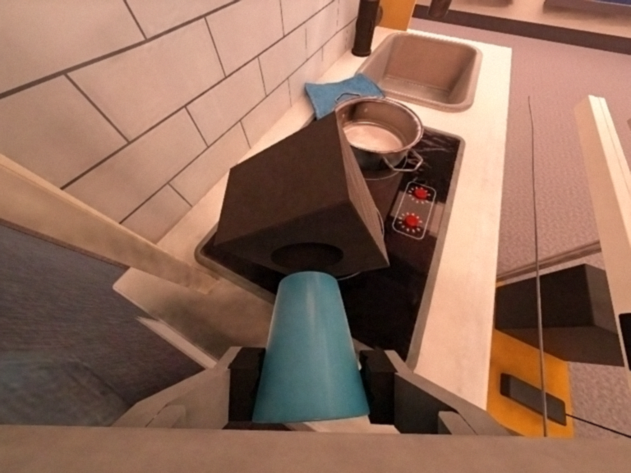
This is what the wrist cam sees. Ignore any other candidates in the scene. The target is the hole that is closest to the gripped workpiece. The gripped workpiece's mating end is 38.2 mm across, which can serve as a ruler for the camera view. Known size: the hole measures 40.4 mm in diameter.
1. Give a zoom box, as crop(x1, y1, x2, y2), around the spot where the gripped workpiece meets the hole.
crop(180, 150, 450, 420)
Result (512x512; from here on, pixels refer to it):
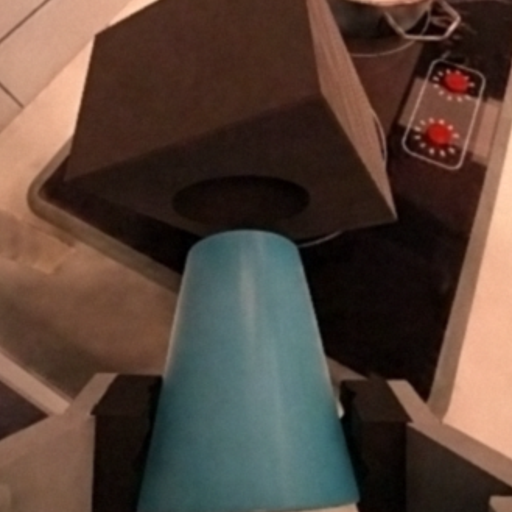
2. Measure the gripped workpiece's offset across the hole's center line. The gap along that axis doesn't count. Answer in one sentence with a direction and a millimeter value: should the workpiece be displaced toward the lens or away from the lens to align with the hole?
It should be displaced 4.6 mm toward the lens.
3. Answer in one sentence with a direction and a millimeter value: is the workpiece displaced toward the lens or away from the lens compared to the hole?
It is displaced 4.6 mm away from the lens.
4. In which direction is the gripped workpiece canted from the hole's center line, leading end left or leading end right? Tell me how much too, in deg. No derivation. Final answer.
0°
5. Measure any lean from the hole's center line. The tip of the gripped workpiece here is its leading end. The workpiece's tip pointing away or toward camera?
away
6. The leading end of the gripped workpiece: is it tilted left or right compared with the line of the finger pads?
Left
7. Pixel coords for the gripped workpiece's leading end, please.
(243, 257)
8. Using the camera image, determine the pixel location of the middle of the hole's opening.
(241, 205)
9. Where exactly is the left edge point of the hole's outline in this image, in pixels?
(172, 207)
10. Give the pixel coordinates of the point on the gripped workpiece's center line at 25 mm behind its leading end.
(245, 353)
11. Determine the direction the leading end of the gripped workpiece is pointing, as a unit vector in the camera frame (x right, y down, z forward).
[-0.05, -0.76, 0.65]
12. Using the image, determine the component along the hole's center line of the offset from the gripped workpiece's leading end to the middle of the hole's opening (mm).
14.3
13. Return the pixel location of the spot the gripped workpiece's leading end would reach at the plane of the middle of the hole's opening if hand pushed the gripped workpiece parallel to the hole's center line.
(242, 210)
